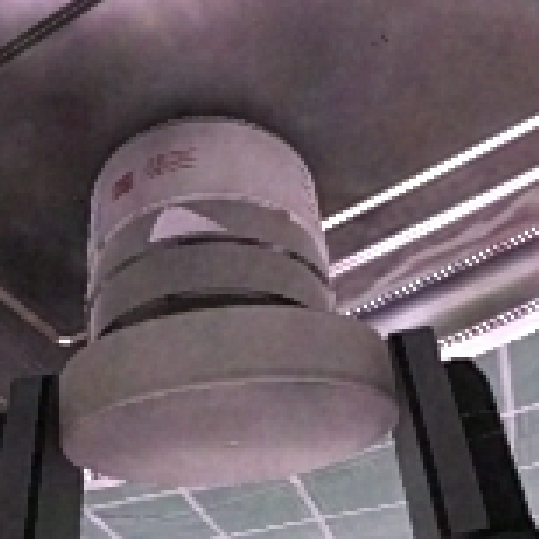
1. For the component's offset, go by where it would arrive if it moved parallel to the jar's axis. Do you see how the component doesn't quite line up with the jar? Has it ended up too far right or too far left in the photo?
It's ended up too far right.
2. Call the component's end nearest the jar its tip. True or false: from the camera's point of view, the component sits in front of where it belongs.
True
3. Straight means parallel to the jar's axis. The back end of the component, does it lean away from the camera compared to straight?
Yes
